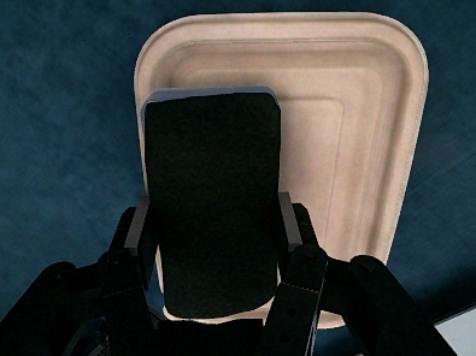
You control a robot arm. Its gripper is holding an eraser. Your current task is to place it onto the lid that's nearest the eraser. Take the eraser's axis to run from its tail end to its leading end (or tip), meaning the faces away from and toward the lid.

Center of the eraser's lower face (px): (215, 193)
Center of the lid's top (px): (272, 209)
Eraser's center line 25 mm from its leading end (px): (214, 226)
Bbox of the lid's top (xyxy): [211, 98, 347, 295]
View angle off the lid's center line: 36.5 degrees
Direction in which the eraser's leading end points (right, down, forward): [0.01, -0.48, 0.88]
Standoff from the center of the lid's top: 1.7 mm
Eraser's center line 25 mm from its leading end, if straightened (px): (211, 226)

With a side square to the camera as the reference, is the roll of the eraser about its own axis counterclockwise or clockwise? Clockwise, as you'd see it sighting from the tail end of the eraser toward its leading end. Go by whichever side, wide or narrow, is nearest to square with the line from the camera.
Counterclockwise

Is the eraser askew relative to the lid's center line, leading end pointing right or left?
Left

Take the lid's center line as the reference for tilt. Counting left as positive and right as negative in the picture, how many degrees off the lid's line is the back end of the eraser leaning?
-3.2°

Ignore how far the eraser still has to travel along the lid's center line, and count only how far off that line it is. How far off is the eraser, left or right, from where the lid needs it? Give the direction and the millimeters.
27.5 mm left

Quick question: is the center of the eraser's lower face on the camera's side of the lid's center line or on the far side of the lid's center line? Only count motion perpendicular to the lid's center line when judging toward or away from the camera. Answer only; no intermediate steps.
Camera's side

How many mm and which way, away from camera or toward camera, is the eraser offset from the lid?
9.9 mm toward the camera.
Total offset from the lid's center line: 29.2 mm
